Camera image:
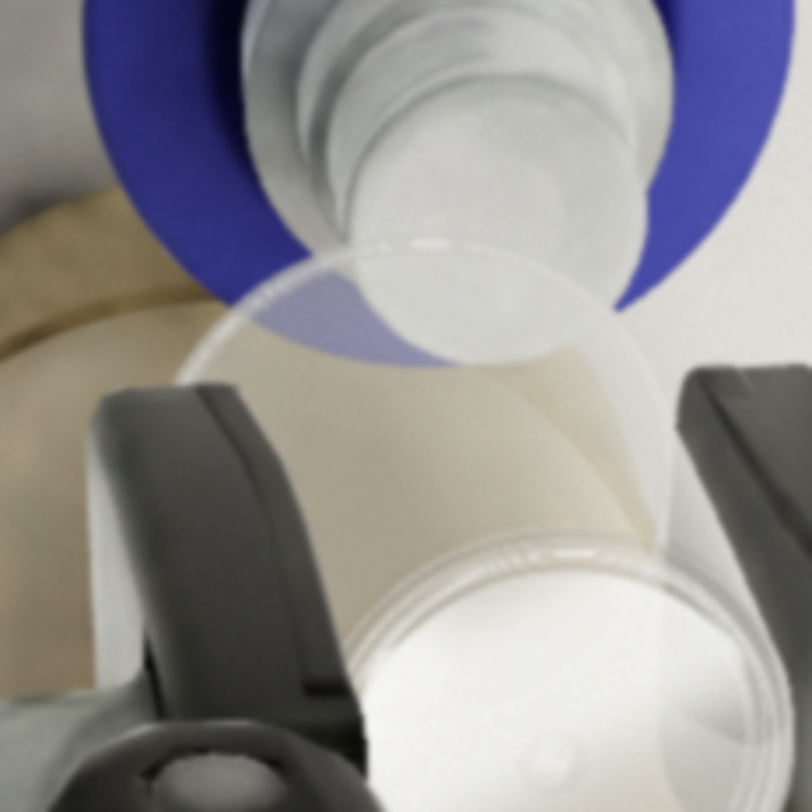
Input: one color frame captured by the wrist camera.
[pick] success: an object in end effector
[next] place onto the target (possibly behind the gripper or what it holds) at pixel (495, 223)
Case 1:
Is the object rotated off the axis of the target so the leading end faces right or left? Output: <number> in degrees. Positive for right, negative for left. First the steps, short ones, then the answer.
Leading end at [409, 488]
30 mm back along its center line: [537, 734]
If it were straight, that would be at [449, 723]
The difference has a component of 83.3 px right
At about 23.36 px/mm, that's 83.3 / 23.36 = 3.6 mm
Its tail end leans asin(3.6 / 30) = 7° that way, so its leading end points left
=> -7
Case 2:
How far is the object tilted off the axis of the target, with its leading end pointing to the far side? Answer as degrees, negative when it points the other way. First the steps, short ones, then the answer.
Leading end at [409, 488]
30 mm back along its center line: [537, 734]
If it were straight, that would be at [449, 723]
The difference has a component of 30.8 px to the far side
At about 21.3 px/mm, that's 30.8 / 21.3 = 1.4 mm
Its tail end leans asin(1.4 / 30) = 3° that way, so its leading end points to the near side
=> -3
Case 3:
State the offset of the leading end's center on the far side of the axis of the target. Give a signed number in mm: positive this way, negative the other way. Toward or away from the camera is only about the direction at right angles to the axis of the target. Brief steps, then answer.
Leading end at [409, 488], target at [495, 223]
Gap along the axis ≈ 27.1 mm
Pushed straight on, it lands at [382, 331]
Its miss has a component of 80.1 px to the far side
Scale that way ≈ 16.55 px/mm
Offset = 80.1 / 16.55 = 4.8 mm
=> 4.8
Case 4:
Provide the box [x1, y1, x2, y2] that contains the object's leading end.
[141, 230, 676, 735]
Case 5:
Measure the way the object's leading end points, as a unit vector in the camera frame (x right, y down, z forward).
[-0.05, -0.33, 0.94]
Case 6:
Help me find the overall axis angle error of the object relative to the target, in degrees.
7
